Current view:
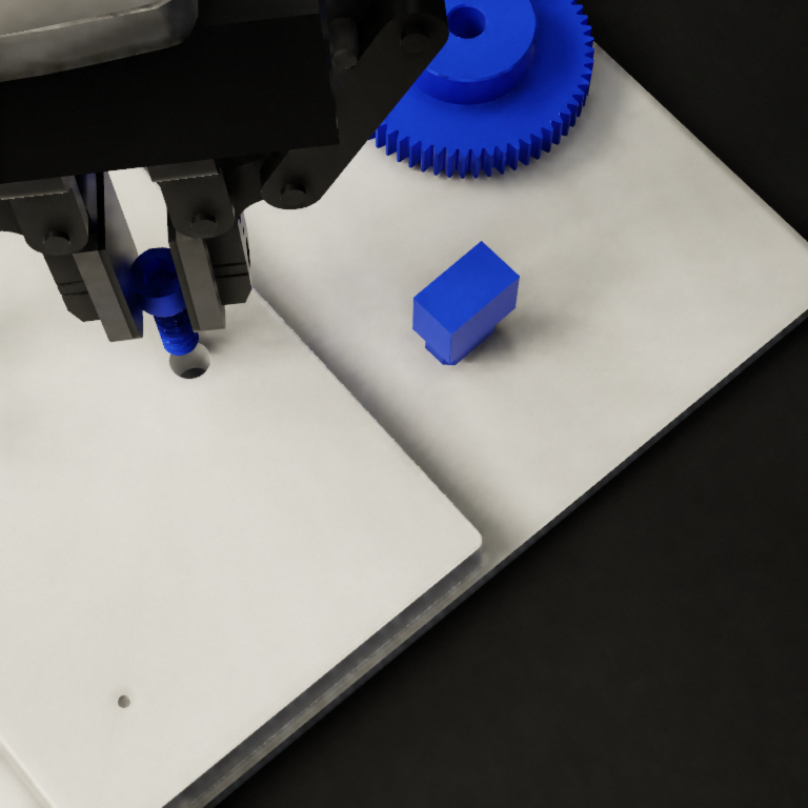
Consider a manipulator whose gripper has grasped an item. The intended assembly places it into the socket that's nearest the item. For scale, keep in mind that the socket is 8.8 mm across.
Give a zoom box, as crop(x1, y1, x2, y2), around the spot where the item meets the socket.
crop(120, 270, 260, 410)
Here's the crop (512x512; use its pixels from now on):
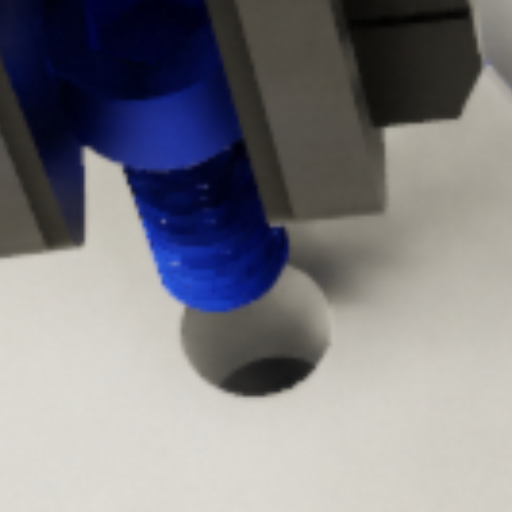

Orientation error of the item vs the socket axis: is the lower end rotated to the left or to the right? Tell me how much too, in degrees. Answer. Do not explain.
right, 2.7°

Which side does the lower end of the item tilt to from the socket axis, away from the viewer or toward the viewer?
toward

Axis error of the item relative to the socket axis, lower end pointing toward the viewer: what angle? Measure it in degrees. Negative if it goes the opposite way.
5.2

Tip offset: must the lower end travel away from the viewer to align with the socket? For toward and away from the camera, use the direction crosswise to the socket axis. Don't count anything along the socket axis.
no

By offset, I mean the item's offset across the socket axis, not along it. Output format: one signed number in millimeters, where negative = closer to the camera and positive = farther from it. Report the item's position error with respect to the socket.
3.8

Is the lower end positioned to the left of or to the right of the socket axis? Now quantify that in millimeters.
left, 1.0 mm

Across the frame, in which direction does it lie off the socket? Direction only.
left
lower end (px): [223, 254]
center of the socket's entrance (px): [256, 327]
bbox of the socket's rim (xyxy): [183, 261, 329, 394]
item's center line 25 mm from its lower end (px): [152, 37]
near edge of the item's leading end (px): [235, 311]
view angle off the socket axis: 25.8°
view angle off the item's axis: 31.7°
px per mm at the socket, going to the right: 16.4
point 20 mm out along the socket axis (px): [224, 182]
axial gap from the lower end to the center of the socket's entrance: 3.2 mm
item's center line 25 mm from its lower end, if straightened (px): [180, 65]
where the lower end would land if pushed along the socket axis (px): [228, 277]
